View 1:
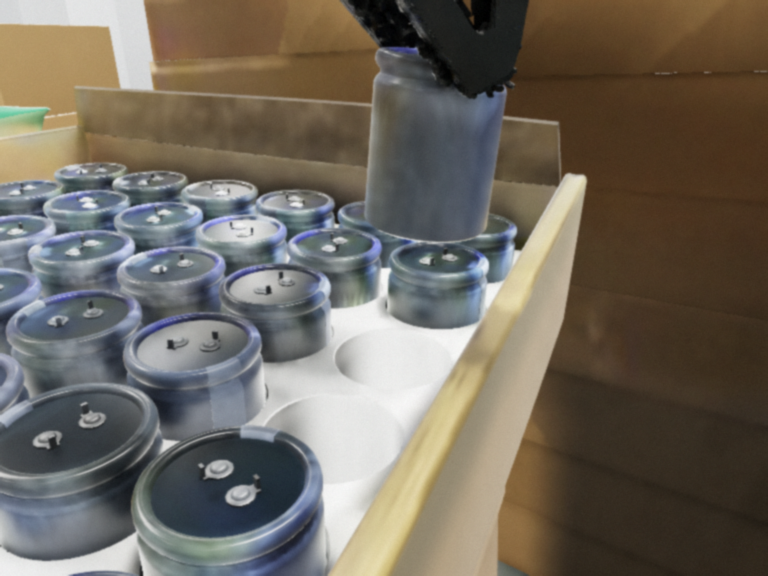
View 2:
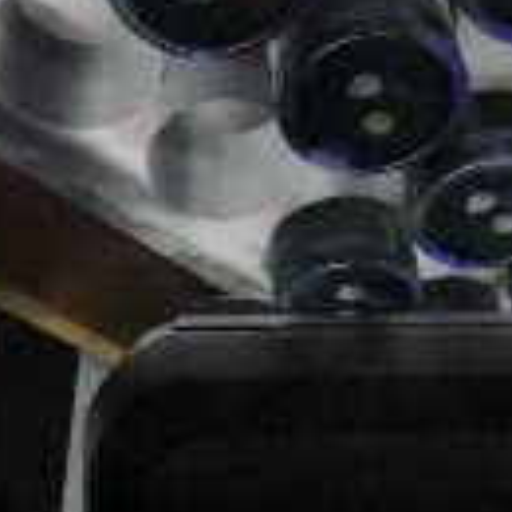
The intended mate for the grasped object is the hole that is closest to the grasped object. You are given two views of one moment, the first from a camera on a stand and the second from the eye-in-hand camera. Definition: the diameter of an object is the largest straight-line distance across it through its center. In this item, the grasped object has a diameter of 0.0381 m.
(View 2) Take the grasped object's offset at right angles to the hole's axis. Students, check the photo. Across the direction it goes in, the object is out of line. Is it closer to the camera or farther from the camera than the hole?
Farther

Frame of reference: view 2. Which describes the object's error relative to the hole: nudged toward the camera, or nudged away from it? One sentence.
It's nudged away from the camera.

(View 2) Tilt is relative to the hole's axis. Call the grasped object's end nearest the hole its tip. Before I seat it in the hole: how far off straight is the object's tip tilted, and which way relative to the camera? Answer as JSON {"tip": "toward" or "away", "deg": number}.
{"tip": "toward", "deg": 4}
